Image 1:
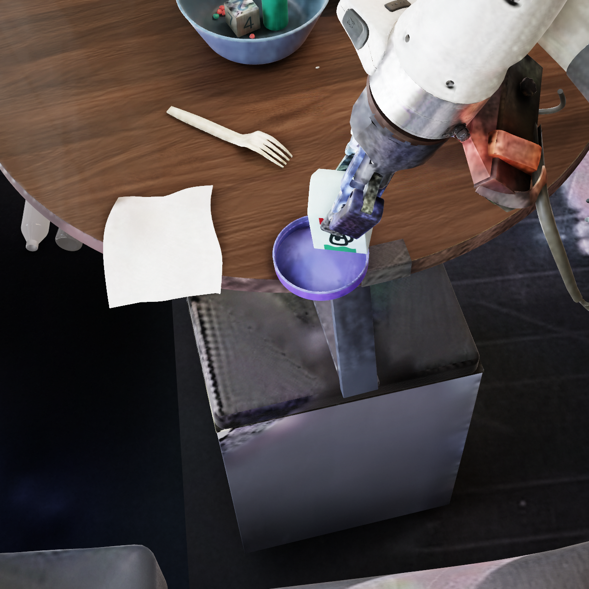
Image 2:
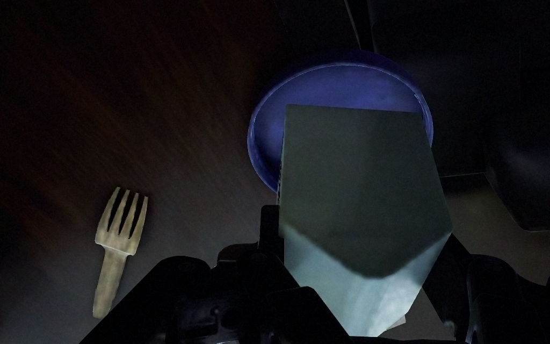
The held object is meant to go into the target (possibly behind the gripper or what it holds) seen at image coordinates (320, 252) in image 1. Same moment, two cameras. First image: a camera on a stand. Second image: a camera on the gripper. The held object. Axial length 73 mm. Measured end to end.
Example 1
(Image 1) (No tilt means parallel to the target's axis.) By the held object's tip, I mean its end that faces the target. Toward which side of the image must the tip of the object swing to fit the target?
Left
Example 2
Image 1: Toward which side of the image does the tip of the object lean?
Right
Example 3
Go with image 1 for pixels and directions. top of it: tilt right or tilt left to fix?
right
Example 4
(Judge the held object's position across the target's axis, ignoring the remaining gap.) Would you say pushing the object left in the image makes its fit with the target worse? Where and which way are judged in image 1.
No
